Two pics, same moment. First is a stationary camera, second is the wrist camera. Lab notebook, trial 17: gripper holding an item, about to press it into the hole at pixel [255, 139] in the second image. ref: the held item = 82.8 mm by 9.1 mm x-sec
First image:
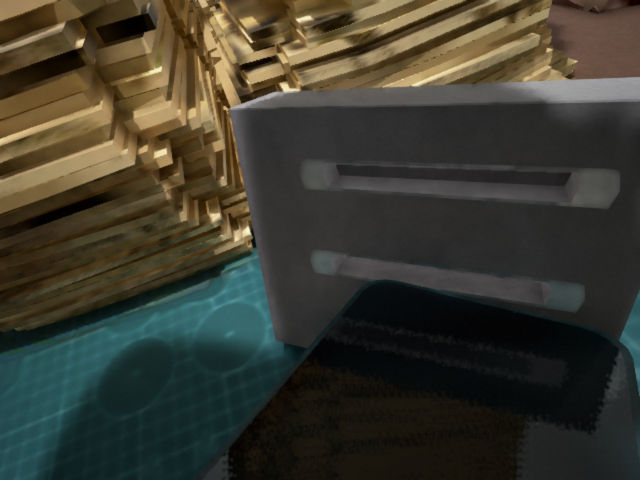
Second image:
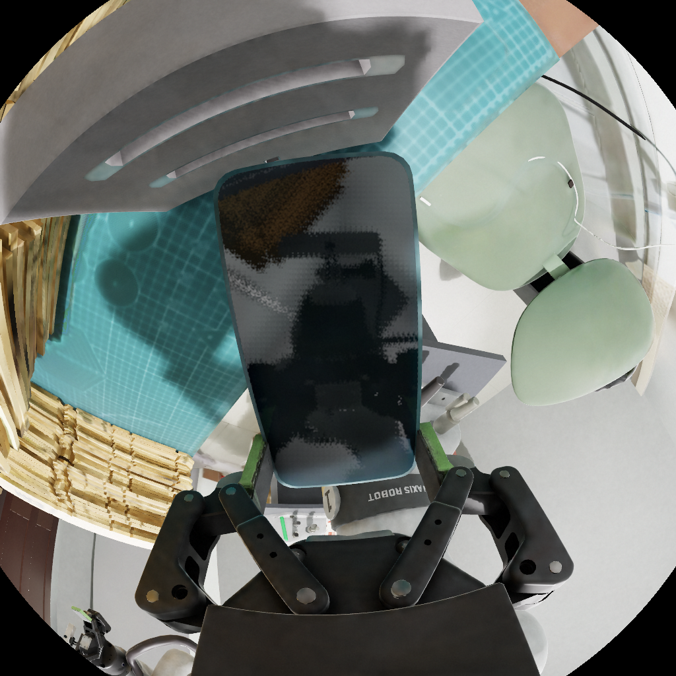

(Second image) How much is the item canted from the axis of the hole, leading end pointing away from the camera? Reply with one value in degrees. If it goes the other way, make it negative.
3
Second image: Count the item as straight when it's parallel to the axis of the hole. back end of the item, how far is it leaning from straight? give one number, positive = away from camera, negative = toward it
-3°
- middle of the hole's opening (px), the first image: [430, 277]
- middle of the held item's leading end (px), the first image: [479, 309]
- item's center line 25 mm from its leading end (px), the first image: [463, 354]
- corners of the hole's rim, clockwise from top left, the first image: [330, 253], [554, 283], [548, 305], [332, 272]
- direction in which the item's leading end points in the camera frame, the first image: [0.52, -0.40, 0.75]
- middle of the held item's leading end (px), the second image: [308, 156]
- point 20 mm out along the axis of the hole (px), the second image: [267, 182]
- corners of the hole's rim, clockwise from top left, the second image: [163, 176], [356, 109], [353, 118], [174, 179]
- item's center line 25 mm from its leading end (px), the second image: [315, 214]
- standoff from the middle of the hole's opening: 14.6 mm
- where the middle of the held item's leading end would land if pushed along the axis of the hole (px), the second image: [300, 126]
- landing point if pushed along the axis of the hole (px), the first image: [481, 284]
